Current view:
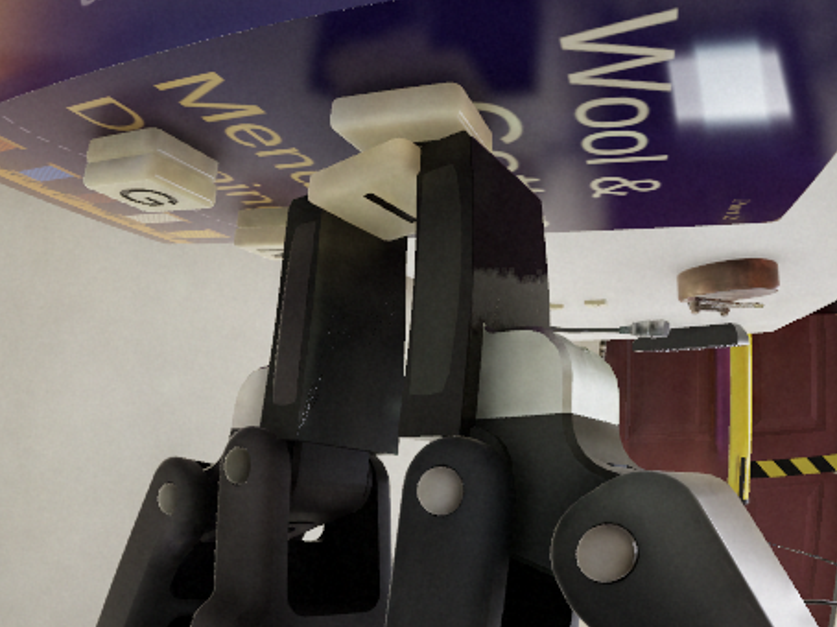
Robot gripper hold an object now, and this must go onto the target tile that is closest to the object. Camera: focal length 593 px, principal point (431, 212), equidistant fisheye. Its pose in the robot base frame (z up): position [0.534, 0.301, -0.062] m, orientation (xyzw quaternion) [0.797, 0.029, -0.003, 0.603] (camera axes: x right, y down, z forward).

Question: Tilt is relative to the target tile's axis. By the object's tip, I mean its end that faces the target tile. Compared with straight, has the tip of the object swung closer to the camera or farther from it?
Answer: farther
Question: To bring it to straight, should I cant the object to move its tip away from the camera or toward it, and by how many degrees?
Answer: Tip toward the camera, 10.8°
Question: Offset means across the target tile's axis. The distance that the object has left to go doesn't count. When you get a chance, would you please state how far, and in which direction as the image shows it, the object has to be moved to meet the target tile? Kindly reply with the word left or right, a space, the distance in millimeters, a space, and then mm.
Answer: right 3 mm
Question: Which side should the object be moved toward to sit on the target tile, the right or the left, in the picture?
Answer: right
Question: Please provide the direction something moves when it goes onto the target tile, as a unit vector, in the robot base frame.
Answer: [0.00, 0.00, -1.00]
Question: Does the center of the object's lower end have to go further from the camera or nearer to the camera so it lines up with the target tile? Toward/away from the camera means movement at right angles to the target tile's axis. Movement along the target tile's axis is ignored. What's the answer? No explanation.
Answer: nearer
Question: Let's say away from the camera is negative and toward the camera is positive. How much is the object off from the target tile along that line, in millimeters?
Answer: -6 mm
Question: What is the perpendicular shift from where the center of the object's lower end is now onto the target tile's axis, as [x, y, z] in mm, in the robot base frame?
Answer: [2.9, 6.0, 0.0]
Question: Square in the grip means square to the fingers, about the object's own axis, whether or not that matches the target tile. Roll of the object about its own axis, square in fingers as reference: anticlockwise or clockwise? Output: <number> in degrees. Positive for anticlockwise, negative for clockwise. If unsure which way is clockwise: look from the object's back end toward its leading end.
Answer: +1.2
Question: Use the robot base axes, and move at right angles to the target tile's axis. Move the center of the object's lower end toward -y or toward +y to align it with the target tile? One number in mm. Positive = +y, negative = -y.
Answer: +6
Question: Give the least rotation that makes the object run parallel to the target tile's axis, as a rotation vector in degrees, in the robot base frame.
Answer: [11, -1, 0]
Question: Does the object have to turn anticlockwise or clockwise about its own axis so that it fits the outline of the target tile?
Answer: clockwise
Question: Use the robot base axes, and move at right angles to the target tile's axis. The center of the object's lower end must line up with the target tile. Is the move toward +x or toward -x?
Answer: +x
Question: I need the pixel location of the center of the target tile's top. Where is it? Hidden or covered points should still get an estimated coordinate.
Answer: (414, 145)
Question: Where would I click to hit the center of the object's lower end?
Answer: (393, 183)
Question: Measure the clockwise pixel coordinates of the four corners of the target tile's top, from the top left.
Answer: (324, 126), (458, 109), (495, 162), (381, 172)
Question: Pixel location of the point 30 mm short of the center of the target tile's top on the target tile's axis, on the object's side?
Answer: (404, 354)
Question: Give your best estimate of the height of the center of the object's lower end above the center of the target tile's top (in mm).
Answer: 4
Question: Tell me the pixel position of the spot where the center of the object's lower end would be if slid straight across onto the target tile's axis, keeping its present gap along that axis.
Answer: (413, 170)
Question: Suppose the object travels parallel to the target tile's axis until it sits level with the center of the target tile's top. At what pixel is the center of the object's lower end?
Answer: (395, 158)
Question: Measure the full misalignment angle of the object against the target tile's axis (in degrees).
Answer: 10.8
